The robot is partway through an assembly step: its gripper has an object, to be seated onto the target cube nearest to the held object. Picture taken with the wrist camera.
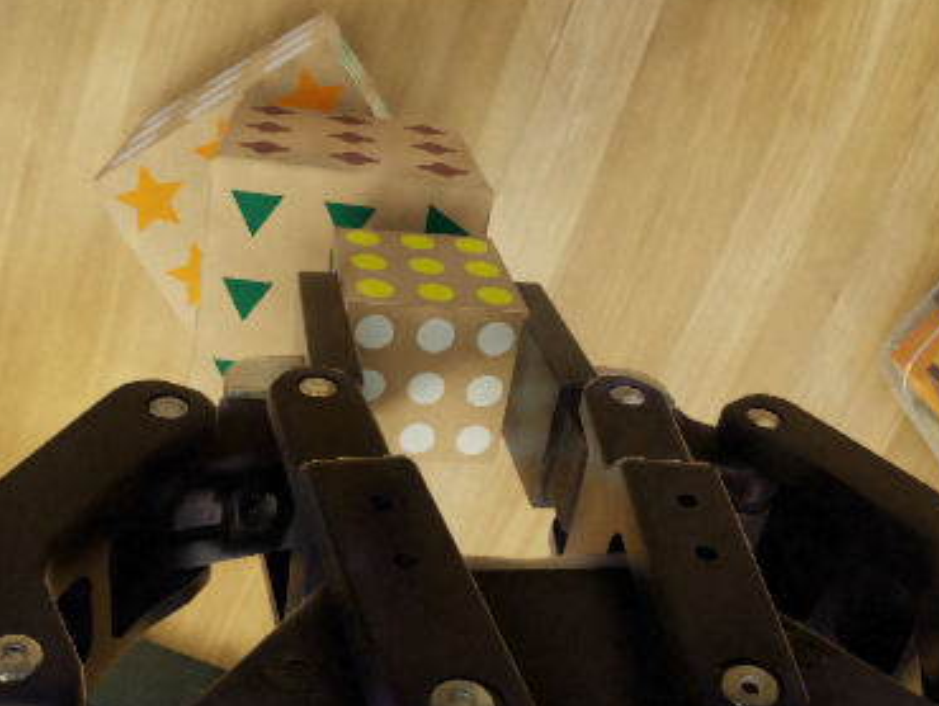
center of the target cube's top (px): (335, 305)
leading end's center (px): (401, 303)
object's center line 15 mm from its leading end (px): (413, 344)
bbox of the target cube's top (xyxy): [187, 154, 495, 439]
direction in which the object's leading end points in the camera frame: [0.01, -0.39, 0.92]
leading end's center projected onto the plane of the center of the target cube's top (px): (399, 288)
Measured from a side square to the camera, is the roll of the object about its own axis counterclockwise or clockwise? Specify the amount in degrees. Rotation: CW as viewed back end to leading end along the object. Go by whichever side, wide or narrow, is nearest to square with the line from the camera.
clockwise, 22°
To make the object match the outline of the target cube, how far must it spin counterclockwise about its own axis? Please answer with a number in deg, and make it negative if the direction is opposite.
-2
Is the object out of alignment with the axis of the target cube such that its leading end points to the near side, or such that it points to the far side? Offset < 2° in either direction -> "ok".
near side
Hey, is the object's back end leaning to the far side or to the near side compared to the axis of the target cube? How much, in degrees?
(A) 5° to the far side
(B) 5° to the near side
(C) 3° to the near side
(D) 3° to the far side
A
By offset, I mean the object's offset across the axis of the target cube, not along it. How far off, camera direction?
2.2 mm too close to the camera.
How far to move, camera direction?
2.2 mm away from the camera.
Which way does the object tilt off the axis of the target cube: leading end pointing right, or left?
left
